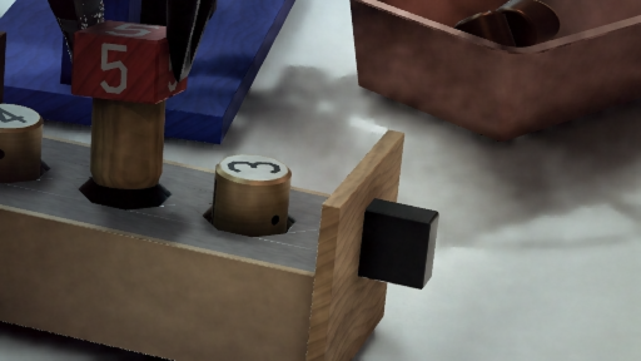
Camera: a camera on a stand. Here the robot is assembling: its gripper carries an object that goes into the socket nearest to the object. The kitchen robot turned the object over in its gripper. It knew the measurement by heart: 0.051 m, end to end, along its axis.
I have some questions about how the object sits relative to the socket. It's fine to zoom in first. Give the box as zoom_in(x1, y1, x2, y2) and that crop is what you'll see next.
zoom_in(10, 10, 280, 280)
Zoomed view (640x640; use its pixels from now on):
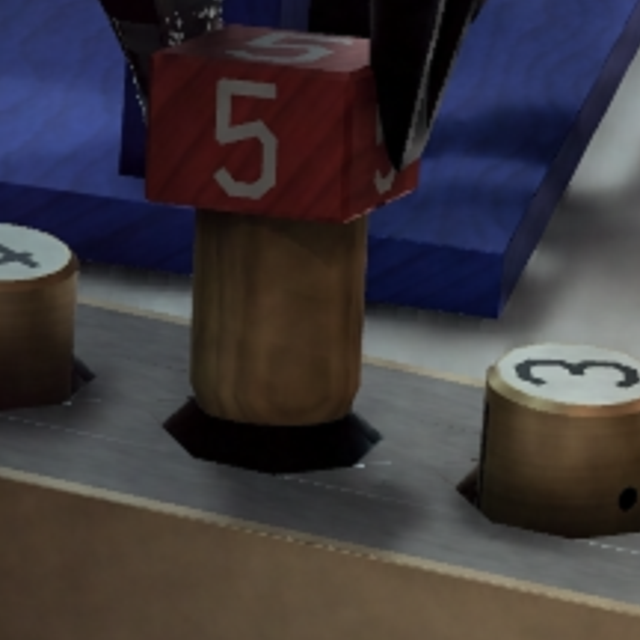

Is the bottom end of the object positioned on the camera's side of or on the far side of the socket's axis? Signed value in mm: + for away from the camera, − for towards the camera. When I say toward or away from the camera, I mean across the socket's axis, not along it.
-2.6

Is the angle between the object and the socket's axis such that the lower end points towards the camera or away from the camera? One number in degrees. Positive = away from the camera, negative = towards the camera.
-10

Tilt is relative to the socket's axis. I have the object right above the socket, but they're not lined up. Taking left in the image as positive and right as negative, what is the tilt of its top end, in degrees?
2°

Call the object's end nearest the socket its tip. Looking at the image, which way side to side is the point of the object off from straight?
Right
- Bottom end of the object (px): [273, 409]
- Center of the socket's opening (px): [272, 431]
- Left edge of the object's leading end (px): [194, 405]
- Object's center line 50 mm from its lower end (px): [288, 55]
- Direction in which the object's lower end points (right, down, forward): [-0.06, 0.97, 0.22]
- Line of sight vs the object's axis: 77°
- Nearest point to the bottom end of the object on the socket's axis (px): [274, 402]
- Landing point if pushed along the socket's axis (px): [271, 438]
